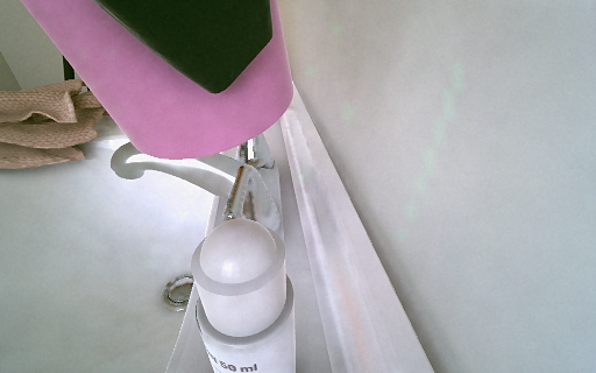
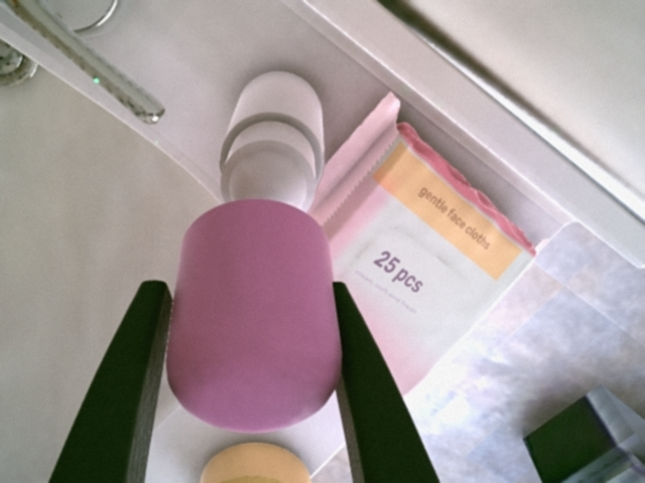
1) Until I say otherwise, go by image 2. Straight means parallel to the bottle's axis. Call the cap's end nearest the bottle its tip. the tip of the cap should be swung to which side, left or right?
right
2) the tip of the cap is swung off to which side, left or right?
left
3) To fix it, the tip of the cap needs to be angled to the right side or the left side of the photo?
It needs to be angled to the right side.
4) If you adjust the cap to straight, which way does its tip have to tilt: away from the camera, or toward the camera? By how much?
Away from the camera, 16 degrees
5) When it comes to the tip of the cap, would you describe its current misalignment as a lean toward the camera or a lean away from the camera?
Toward
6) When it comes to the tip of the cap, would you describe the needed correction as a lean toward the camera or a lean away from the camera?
Away
